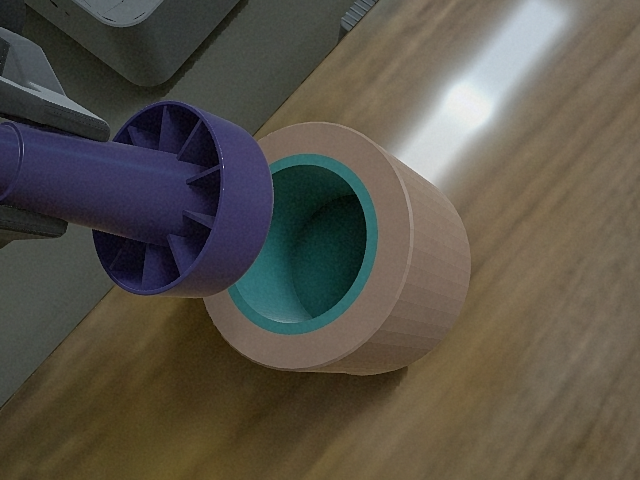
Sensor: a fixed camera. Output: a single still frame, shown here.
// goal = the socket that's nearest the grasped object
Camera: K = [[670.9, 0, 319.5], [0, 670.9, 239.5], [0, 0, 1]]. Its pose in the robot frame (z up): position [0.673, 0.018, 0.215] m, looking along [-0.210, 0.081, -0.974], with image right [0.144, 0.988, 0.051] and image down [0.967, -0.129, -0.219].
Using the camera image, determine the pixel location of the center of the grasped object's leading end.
(212, 210)
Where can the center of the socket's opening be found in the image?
(294, 242)
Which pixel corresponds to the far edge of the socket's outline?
(234, 221)
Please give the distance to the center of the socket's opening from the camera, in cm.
16.1 cm
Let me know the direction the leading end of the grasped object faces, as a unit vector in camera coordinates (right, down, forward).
[0.58, 0.13, 0.80]
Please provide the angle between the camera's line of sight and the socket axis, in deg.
33.7 deg
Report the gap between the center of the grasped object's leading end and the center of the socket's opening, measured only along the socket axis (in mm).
32 mm
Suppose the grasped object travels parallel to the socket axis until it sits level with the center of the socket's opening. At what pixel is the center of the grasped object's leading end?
(294, 239)
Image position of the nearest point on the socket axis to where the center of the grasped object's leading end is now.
(211, 213)
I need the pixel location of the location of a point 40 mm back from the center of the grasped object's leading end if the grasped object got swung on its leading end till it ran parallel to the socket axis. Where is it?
(43, 151)
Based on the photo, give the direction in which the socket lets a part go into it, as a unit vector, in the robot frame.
[0.07, 0.53, -0.84]
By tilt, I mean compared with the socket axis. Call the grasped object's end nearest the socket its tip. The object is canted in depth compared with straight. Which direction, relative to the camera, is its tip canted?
Toward the camera
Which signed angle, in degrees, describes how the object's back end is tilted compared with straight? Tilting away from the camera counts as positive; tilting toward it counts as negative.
+4.8°
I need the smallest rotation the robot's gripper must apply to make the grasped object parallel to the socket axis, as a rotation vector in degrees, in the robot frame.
[-6, -1, -1]
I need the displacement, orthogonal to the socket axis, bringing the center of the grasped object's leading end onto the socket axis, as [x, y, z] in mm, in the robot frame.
[0.6, -0.3, -0.1]
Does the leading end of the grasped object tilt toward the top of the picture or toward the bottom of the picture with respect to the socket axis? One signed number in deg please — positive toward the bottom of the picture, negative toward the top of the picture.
-4.7
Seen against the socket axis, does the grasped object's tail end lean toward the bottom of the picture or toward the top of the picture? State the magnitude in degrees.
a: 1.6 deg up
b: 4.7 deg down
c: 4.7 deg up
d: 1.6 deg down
b
